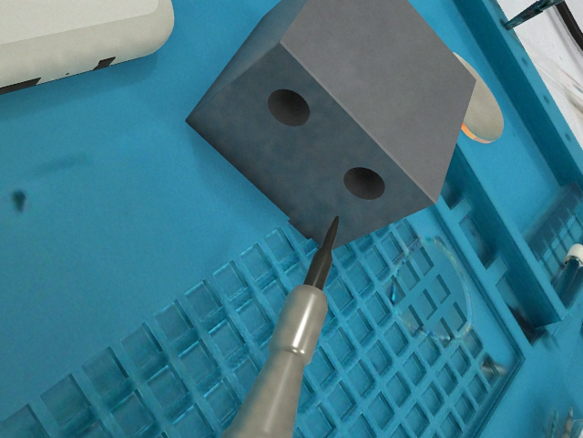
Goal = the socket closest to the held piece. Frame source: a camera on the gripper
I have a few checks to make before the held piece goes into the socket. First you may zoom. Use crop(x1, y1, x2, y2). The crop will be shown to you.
crop(250, 110, 470, 330)
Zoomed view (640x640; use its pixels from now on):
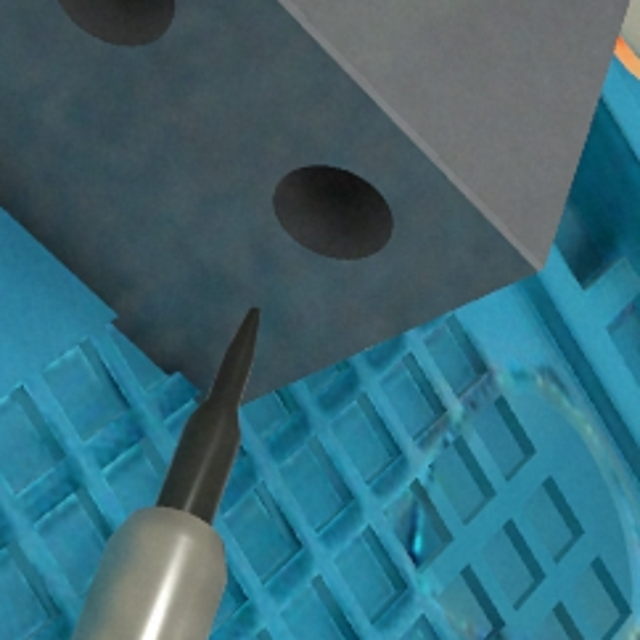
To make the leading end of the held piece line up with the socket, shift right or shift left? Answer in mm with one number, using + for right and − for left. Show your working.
Leading end at (255, 310), socket at (332, 213)
Gap along the axis ≈ 8.9 mm
Pushed straight in, it lands at (295, 221)
Its miss has a component of 30.9 px left
Scale that way ≈ 14.67 px/mm
Offset = 30.9 / 14.67 = 2.1 mm
=> 2.1
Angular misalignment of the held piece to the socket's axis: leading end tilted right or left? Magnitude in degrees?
4° left
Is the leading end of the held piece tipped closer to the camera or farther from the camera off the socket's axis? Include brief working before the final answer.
If it were straight, the held piece would be seen about 49° from end-on
It's seen about 54° from end-on
Its rear end leans 54 - 49 = 5° farther from the camera, so its leading end points closer to the camera
=> closer
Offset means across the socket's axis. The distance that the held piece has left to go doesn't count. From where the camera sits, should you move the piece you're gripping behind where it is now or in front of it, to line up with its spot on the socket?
In front
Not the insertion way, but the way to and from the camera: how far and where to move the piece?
2.2 mm closer to the camera
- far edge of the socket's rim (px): (314, 252)
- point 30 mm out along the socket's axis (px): (186, 551)
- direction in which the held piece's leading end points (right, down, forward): [0.31, -0.76, 0.57]
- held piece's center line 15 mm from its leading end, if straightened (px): (179, 479)
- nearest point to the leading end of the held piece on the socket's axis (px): (293, 303)
